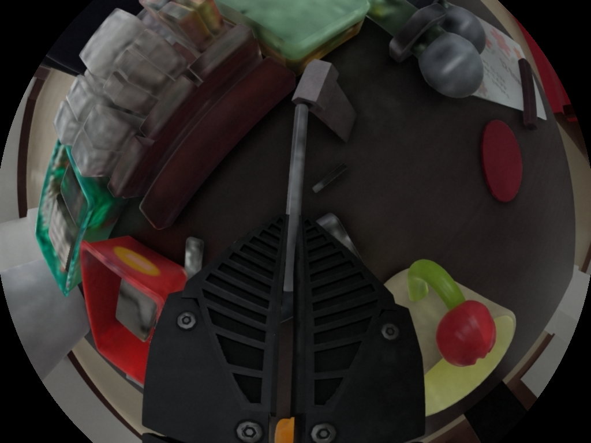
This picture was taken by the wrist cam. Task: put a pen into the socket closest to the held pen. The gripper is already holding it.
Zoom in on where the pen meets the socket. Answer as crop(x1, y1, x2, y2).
crop(240, 70, 340, 170)
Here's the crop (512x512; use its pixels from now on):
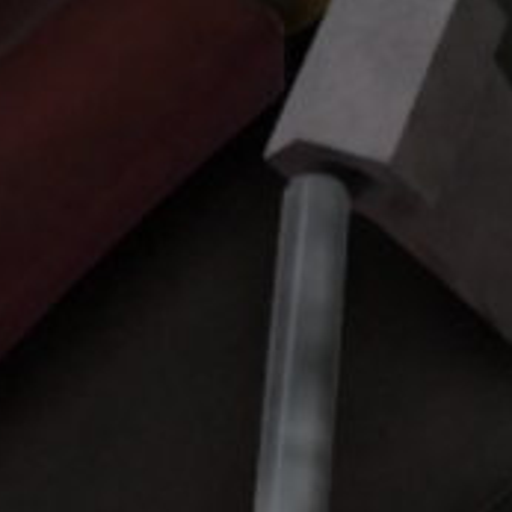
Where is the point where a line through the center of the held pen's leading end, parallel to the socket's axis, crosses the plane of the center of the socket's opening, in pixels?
(323, 173)
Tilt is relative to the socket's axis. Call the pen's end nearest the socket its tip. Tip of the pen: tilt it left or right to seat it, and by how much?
Right by 14°
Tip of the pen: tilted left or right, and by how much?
Left by 14°
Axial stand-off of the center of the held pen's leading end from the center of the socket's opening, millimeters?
1.8 mm
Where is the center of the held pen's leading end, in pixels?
(317, 188)
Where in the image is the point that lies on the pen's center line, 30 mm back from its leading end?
(295, 458)
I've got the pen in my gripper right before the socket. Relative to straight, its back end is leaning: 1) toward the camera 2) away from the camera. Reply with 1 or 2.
1
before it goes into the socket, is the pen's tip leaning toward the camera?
no
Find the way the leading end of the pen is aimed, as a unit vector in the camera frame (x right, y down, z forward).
[0.08, -1.00, 0.04]
